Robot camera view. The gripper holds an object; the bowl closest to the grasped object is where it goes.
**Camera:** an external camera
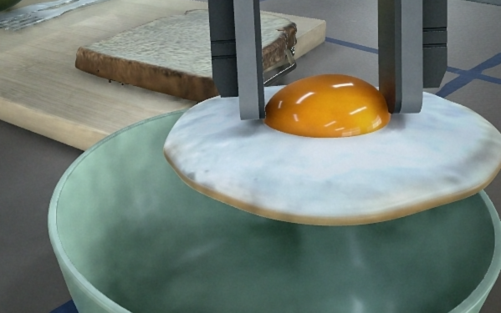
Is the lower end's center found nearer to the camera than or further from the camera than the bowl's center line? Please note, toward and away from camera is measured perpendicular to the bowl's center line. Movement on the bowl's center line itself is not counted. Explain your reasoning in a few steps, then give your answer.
Lower end at (326, 144), bowl at (264, 188)
Gap along the axis ≈ 8.3 mm
Pushed straight in, it lands at (324, 169)
Its miss has a component of 23.7 px further from the camera
Scale that way ≈ 1.8 px/mm
Offset = 23.7 / 1.8 = 13.2 mm
=> further

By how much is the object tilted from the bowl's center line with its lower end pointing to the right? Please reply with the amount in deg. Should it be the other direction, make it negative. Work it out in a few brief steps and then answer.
Lower end at (326, 144)
10 mm back along its center line: (327, 112)
If it were straight, that would be at (329, 113)
The difference has a component of 2.4 px to the left
At about 3.66 px/mm, that's 2.4 / 3.66 = 0.7 mm
Its upper end leans asin(0.7 / 10) = 4° that way, so its lower end points to the right
=> 4

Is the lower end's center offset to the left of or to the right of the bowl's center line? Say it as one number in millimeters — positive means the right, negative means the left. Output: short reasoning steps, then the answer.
Lower end at (326, 144), bowl at (264, 188)
Gap along the axis ≈ 8.3 mm
Pushed straight in, it lands at (324, 169)
Its miss has a component of 58.4 px to the right
Scale that way ≈ 3.56 px/mm
Offset = 58.4 / 3.56 = 16.4 mm
=> 16.4

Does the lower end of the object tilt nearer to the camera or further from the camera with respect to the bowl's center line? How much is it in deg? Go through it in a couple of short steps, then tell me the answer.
If it were straight, the object would be seen about 63° from end-on
It's seen about 67° from end-on
Its upper end leans 67 - 63 = 4° further from the camera, so its lower end points nearer to the camera
=> 4° nearer

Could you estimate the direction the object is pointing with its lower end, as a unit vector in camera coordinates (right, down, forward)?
[0.08, 0.94, 0.33]
